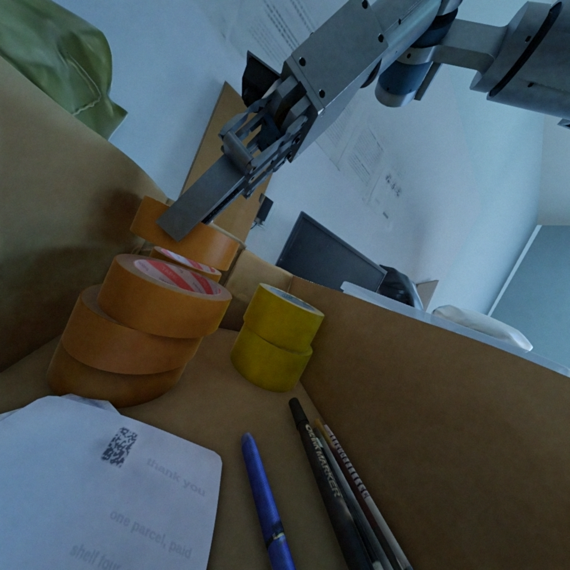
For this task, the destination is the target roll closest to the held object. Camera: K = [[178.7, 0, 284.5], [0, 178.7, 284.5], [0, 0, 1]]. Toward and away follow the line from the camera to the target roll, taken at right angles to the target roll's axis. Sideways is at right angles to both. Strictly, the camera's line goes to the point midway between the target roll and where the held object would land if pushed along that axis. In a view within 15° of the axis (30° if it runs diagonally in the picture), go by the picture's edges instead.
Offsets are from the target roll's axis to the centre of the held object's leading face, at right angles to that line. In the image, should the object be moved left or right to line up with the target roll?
Right
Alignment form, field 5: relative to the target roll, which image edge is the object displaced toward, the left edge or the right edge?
Left edge
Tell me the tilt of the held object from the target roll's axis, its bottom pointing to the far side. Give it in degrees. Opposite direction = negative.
0
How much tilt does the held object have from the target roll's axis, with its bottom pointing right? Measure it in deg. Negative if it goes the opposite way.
0
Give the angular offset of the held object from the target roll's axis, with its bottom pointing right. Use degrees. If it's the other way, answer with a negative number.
0
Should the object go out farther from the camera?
No
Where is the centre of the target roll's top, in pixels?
(183, 277)
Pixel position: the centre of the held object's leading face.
(185, 251)
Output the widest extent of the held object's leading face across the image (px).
106 px
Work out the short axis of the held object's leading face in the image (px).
10 px
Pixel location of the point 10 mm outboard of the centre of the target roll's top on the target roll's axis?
(187, 267)
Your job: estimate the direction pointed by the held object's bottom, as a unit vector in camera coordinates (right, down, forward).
[-0.44, 0.90, 0.05]
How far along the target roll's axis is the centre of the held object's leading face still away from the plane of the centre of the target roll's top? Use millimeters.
19 mm
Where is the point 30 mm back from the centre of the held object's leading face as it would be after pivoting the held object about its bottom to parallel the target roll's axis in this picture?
(196, 227)
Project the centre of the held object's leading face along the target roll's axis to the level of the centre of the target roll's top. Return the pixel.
(178, 266)
